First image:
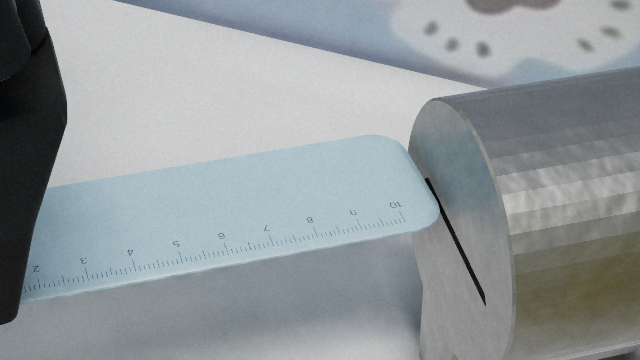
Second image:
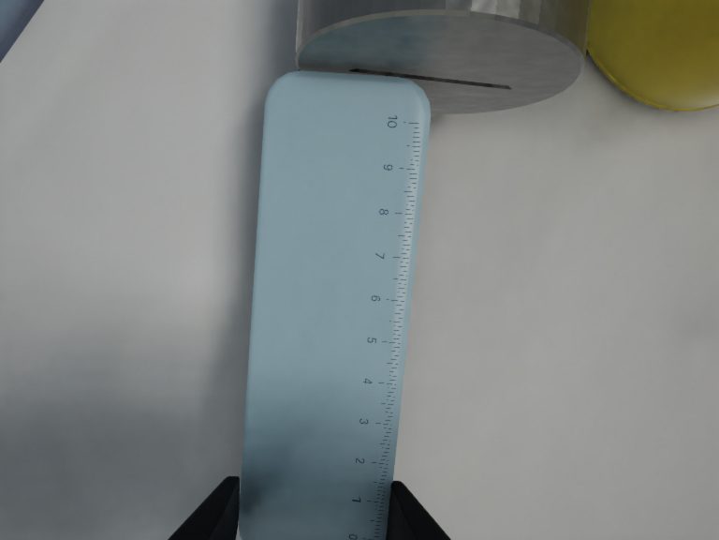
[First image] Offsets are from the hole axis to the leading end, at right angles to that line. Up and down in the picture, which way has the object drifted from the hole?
Up
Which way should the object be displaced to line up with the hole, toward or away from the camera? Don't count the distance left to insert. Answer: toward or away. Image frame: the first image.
toward
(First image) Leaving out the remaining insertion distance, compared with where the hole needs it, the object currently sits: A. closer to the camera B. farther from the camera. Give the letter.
B
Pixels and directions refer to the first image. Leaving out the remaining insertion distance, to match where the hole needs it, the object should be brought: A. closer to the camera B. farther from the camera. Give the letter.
A
